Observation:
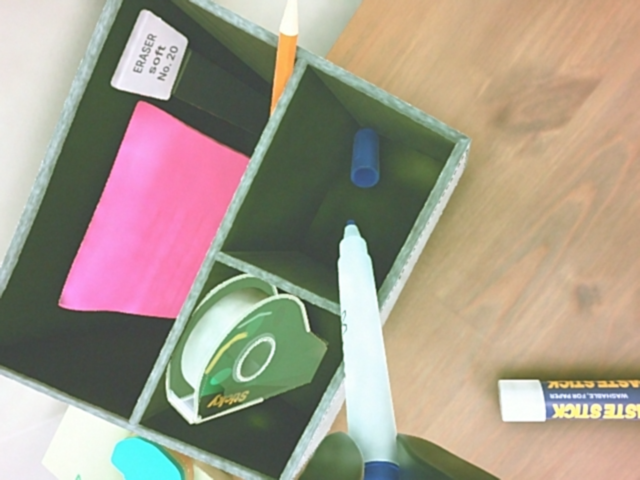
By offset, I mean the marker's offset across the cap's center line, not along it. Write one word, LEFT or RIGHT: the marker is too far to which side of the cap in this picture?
LEFT

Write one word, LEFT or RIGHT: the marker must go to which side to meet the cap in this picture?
RIGHT

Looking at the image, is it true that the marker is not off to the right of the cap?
Yes

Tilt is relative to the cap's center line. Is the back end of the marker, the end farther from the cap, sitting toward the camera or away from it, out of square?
Toward the camera

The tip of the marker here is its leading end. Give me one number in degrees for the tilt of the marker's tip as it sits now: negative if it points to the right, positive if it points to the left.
+6°

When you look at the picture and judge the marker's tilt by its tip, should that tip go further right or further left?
The tip should go further right.
